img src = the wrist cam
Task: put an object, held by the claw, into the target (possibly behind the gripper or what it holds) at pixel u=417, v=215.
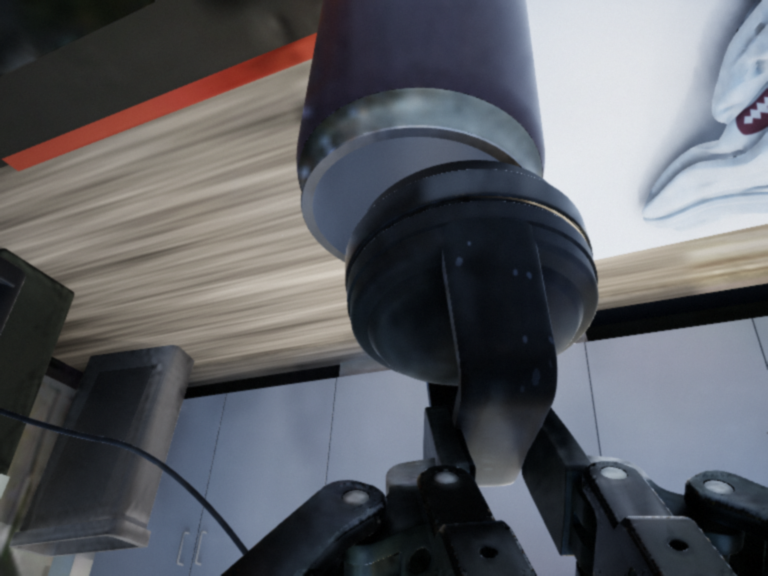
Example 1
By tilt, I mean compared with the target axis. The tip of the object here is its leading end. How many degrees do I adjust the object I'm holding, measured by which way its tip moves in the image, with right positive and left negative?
5°
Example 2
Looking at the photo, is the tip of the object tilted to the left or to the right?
To the left.
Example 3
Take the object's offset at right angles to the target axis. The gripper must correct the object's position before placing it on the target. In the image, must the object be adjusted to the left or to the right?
To the left
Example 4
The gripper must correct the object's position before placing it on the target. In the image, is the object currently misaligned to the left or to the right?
To the right
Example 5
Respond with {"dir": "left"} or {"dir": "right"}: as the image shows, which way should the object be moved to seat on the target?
{"dir": "left"}
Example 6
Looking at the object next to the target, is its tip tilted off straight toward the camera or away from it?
Its tip is tilted off away from the camera.
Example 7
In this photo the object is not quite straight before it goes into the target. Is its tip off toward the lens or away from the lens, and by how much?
Away from the lens, 5°
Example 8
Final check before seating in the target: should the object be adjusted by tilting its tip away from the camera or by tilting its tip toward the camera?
It should be adjusted by tilting its tip 5° toward the camera.
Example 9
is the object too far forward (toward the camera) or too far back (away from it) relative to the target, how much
too far back, 6.5 mm
